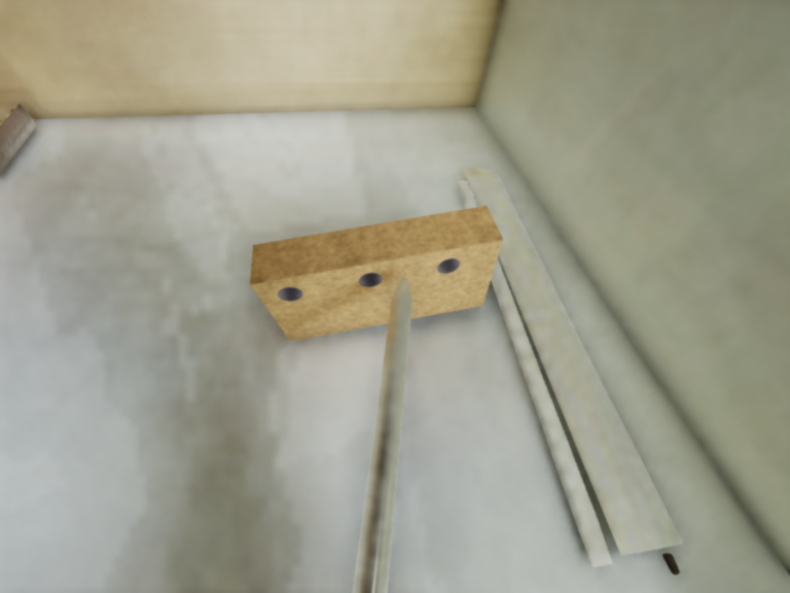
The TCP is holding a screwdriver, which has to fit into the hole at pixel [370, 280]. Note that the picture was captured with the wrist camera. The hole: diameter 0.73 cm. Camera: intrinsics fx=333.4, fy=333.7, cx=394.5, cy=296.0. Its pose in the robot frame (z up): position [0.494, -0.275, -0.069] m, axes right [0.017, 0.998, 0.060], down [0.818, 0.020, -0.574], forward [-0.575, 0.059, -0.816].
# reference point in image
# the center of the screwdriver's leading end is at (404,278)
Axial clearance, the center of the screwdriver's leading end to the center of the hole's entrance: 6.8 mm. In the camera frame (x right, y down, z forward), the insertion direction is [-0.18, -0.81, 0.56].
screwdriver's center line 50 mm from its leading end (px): (386,450)
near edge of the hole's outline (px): (368,273)
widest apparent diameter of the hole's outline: 22 px
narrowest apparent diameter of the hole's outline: 13 px
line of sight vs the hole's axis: 52.6 degrees
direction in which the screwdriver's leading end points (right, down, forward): [0.10, -0.81, 0.58]
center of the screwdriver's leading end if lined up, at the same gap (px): (373,296)
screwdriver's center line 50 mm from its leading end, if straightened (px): (446,448)
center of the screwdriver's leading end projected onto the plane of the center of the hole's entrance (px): (400,262)

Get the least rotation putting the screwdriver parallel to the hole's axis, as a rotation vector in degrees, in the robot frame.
[0, 0, 16]

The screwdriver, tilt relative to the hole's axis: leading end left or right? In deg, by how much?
right, 15.7 degrees

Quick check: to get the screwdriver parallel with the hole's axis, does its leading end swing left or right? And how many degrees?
left, 15.7 degrees

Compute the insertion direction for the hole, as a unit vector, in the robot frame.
[-0.99, -0.16, 0.00]

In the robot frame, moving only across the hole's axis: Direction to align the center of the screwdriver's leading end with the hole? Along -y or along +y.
-y

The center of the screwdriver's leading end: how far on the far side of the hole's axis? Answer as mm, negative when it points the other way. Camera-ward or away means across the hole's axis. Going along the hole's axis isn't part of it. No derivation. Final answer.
-5.9

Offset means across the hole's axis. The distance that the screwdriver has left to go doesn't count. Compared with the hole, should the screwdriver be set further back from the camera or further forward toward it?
Further back

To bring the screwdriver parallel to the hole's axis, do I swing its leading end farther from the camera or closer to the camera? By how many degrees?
closer, 2.7 degrees

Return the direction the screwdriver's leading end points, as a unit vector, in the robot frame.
[-0.99, 0.11, 0.00]
